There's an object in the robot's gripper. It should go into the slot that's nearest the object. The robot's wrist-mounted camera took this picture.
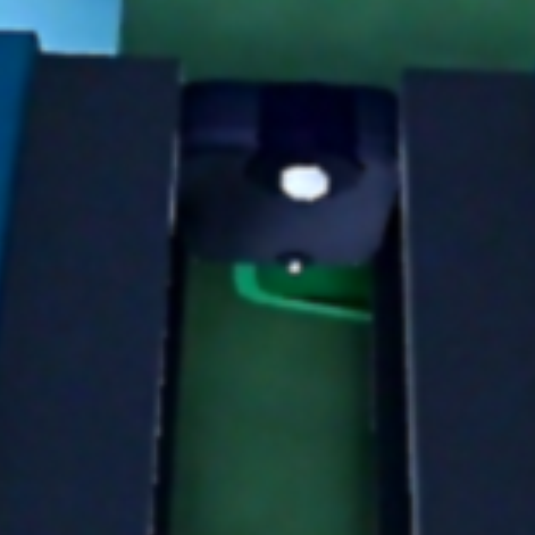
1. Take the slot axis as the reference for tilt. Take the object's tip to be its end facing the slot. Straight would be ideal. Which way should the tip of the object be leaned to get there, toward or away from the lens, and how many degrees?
Toward the lens, 5.4°
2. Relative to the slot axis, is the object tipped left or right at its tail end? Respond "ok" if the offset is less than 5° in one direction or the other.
ok
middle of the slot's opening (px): x=364, y=270
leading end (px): x=279, y=243
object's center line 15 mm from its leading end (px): x=289, y=144
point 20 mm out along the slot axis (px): x=412, y=115
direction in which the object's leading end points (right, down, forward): [-0.10, 0.42, 0.90]
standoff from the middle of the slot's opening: 2.6 mm
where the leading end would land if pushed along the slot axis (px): x=276, y=260
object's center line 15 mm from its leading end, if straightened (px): x=300, y=124
